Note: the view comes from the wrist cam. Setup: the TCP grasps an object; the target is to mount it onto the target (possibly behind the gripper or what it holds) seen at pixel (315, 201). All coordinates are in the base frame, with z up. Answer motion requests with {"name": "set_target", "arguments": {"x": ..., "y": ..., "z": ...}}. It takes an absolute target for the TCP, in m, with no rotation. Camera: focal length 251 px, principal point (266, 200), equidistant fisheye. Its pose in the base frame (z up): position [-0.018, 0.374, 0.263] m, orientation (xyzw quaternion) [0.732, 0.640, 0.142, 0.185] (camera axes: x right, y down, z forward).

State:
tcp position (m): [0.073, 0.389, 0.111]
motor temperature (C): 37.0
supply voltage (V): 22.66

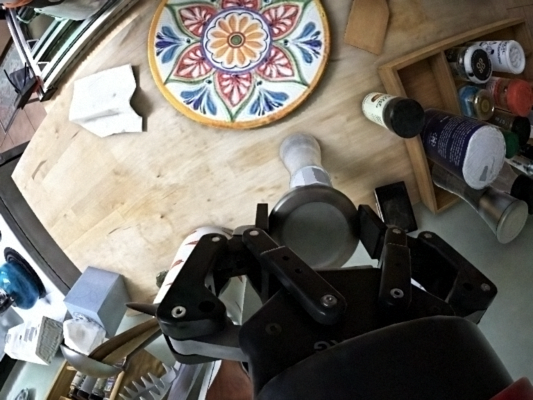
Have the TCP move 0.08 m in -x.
{"name": "set_target", "arguments": {"x": -0.007, "y": 0.389, "z": 0.111}}
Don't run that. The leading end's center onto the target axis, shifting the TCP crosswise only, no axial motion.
{"name": "set_target", "arguments": {"x": 0.076, "y": 0.404, "z": 0.111}}
